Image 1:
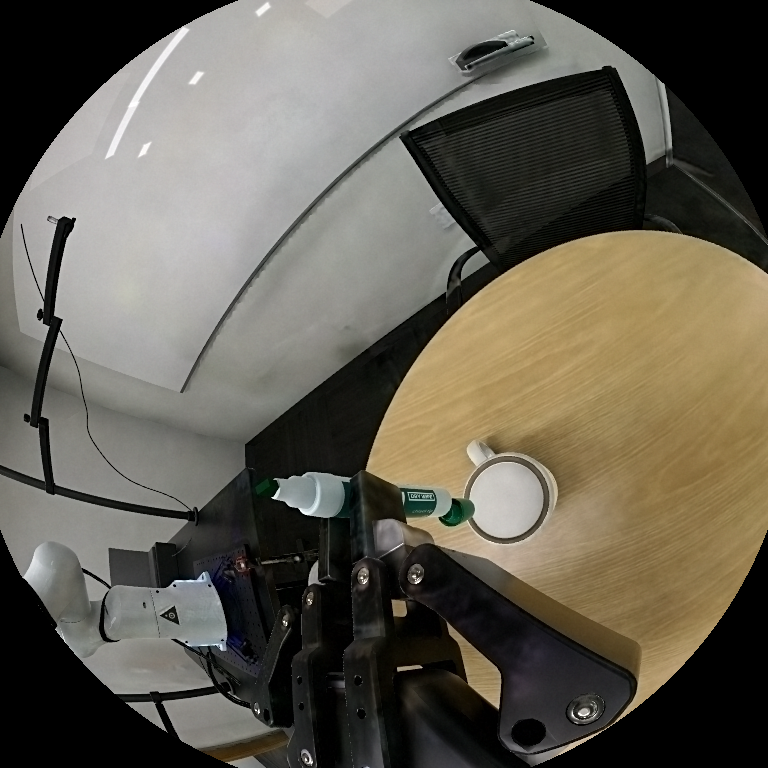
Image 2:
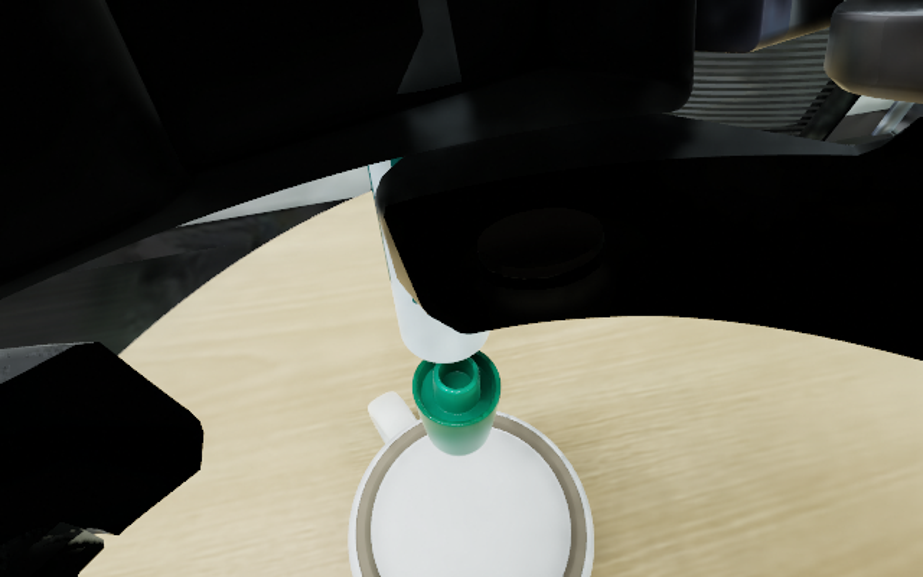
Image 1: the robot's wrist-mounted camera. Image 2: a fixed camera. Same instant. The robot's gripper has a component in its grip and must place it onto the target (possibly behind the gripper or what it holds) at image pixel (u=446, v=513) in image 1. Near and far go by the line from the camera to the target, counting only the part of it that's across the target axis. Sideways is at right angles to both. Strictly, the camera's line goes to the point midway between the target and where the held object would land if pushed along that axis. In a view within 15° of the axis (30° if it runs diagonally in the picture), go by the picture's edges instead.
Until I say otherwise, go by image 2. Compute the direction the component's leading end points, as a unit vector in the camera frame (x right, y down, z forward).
[0.03, 0.64, 0.77]

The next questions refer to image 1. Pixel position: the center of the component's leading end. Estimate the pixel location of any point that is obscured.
(438, 501)

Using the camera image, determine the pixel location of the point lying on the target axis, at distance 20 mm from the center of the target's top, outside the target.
(430, 516)

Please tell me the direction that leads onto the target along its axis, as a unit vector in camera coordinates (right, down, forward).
[0.63, 0.28, 0.72]

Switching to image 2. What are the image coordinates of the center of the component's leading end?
(445, 326)

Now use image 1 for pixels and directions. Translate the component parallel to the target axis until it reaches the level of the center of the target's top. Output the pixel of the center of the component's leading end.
(442, 501)

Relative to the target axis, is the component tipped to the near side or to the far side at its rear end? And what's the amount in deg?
1 deg to the far side

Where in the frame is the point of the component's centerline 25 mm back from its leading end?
(415, 501)

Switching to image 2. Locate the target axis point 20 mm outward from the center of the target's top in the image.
(453, 318)

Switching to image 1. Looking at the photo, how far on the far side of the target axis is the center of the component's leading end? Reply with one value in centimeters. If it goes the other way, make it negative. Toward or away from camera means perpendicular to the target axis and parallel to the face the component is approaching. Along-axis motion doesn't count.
+0.1

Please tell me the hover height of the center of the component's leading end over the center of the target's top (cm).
0.5

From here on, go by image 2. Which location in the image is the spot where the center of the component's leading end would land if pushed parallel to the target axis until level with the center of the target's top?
(446, 338)

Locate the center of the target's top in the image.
(456, 372)
